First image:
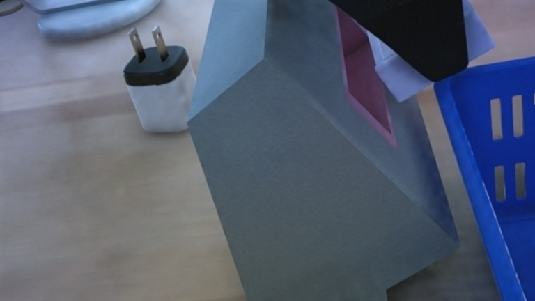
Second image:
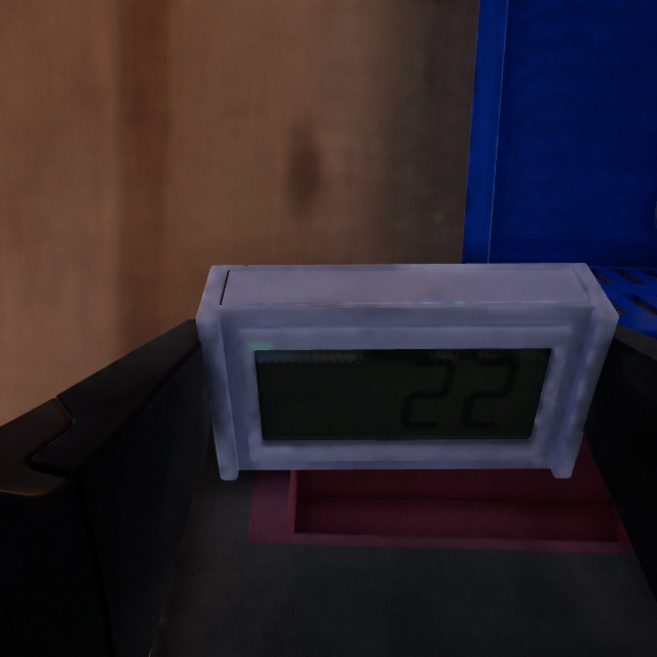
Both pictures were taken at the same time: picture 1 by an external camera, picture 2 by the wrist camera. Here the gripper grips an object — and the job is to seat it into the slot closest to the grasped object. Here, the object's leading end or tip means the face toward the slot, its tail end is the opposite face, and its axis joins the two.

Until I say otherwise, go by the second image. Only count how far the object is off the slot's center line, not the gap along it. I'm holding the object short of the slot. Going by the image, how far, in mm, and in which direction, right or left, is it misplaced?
14.7 mm, left
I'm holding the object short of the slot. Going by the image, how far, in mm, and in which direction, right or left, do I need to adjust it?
14.7 mm, right
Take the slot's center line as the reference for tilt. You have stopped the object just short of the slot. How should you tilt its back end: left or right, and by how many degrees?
Right, 2°
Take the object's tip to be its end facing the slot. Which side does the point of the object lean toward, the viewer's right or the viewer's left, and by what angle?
The viewer's right, 2°
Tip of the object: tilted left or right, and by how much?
Right by 2°
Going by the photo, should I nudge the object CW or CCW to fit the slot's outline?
Nudge it 2° CW.
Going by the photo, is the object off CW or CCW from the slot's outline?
It's off 2° CCW.
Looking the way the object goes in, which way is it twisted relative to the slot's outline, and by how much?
Counterclockwise, 2°
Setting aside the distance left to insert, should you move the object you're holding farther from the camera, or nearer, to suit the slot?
Nearer
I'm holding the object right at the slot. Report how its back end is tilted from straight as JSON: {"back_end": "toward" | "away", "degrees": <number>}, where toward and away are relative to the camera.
{"back_end": "away", "degrees": 6}
